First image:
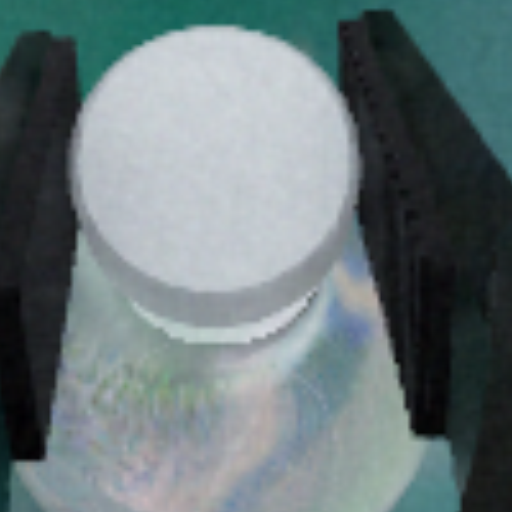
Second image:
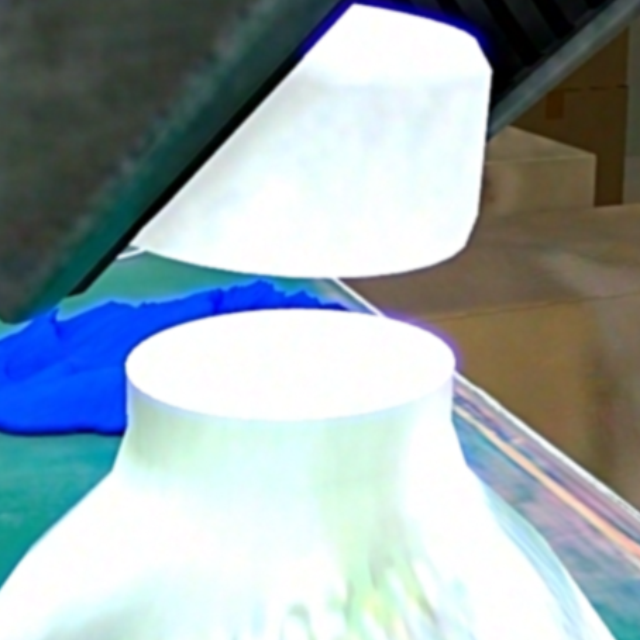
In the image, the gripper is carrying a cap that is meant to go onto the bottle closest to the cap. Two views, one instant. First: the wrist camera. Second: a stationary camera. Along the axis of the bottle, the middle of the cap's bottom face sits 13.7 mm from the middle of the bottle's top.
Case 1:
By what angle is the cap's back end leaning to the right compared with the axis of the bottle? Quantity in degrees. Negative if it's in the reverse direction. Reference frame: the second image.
6

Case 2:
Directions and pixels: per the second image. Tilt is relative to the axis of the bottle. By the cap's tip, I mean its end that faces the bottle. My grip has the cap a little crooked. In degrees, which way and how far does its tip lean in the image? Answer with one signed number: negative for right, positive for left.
6°

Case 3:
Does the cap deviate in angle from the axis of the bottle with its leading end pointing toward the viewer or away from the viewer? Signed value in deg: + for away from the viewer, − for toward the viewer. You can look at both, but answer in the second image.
4

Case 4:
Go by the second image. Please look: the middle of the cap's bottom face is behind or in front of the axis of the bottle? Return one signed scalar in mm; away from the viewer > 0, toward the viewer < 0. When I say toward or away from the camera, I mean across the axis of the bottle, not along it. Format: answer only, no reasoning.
1

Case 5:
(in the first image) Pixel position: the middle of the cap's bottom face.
(216,194)

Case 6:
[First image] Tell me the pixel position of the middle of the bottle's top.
(219,242)

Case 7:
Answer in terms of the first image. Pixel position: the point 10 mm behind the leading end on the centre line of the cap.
(215,173)

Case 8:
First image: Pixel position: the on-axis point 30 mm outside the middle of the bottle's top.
(210,156)

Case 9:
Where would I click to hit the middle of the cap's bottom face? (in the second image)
(276,210)

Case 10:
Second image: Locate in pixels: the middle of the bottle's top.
(290,358)

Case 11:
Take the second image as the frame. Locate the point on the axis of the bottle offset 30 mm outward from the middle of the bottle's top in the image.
(286,30)

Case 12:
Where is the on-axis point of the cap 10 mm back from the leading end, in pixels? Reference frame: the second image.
(285,102)

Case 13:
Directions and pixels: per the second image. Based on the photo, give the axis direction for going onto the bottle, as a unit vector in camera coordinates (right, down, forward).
[0.00, 0.97, 0.26]

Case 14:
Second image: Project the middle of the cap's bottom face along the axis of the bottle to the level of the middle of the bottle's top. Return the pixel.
(278,353)

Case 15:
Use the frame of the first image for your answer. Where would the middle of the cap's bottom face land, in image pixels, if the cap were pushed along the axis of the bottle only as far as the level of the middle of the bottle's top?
(219,230)

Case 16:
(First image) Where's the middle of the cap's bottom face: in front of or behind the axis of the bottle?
Behind

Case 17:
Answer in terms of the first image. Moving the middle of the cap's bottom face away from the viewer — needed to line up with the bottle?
No
